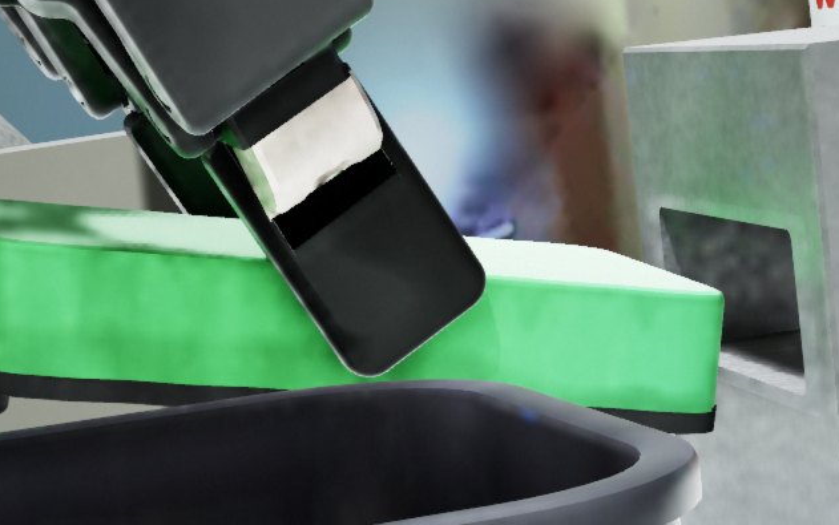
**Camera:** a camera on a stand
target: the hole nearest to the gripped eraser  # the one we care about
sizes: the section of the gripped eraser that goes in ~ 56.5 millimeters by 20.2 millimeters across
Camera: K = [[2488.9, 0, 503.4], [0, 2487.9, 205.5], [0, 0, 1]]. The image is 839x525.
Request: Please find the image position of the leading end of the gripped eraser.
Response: (663, 336)
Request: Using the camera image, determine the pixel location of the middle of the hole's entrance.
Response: (726, 294)
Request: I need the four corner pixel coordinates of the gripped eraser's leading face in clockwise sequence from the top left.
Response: (611, 249), (737, 293), (721, 433), (597, 373)
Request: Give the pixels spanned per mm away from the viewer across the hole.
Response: 2.2
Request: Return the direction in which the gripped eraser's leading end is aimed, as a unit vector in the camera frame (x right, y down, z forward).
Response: [0.94, 0.08, 0.33]
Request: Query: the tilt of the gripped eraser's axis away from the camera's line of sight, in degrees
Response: 67
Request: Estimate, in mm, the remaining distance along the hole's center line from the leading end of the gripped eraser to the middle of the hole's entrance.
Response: 7.6 mm
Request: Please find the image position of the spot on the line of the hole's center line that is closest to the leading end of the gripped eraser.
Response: (677, 301)
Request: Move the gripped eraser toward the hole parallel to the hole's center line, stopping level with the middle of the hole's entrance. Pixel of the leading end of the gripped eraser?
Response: (711, 329)
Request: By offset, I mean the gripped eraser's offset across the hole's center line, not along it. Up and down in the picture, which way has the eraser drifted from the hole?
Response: Down
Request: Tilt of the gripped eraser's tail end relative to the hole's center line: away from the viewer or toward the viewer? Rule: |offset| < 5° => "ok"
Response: toward
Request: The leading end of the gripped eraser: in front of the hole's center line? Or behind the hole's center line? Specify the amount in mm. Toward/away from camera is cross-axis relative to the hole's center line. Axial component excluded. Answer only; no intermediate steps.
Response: 9.6 mm behind
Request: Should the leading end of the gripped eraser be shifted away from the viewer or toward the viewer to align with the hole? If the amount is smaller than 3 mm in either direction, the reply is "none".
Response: toward
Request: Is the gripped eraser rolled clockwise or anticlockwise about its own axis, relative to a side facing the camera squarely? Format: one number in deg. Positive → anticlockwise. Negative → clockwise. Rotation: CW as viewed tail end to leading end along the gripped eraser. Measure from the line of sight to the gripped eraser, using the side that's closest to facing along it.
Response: -8
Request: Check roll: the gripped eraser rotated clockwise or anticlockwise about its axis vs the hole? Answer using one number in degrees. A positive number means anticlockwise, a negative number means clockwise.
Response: -3
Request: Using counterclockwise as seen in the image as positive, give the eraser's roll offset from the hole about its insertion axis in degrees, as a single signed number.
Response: -3
